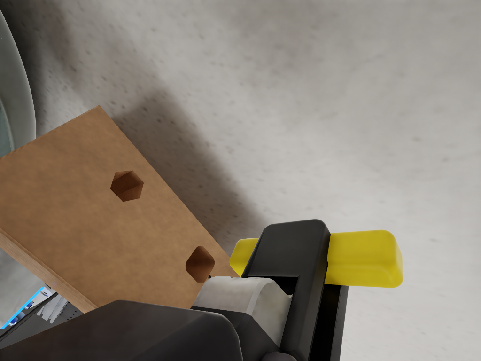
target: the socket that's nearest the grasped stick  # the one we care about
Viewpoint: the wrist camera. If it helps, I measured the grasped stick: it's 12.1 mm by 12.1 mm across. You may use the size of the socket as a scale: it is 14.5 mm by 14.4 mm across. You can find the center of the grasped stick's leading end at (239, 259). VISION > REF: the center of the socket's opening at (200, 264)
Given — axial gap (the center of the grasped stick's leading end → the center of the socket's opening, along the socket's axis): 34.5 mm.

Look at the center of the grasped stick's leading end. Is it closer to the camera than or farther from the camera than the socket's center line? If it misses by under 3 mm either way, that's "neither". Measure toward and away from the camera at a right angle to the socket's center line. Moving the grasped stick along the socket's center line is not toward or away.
closer

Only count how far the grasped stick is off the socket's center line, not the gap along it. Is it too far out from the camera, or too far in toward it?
Too far in toward the camera, 8 mm.

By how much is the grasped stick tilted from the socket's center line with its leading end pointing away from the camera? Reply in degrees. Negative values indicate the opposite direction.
-5

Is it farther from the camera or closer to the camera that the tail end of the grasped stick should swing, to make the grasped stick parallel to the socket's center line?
closer

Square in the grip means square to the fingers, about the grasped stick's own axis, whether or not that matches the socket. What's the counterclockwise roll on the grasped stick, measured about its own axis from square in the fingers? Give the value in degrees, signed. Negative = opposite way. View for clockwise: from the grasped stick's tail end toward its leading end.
5

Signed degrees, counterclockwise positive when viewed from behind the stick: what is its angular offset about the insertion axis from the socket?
+5

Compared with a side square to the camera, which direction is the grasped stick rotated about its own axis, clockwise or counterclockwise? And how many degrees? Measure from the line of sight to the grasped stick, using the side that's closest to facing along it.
clockwise, 35 deg

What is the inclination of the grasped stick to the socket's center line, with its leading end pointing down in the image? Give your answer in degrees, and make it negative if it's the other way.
-1

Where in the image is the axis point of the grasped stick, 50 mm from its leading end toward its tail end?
(387, 258)

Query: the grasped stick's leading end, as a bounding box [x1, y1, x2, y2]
[224, 237, 251, 281]

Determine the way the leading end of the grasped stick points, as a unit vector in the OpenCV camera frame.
[-0.77, 0.19, 0.62]

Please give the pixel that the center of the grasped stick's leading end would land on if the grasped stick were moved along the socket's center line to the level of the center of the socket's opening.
(186, 260)
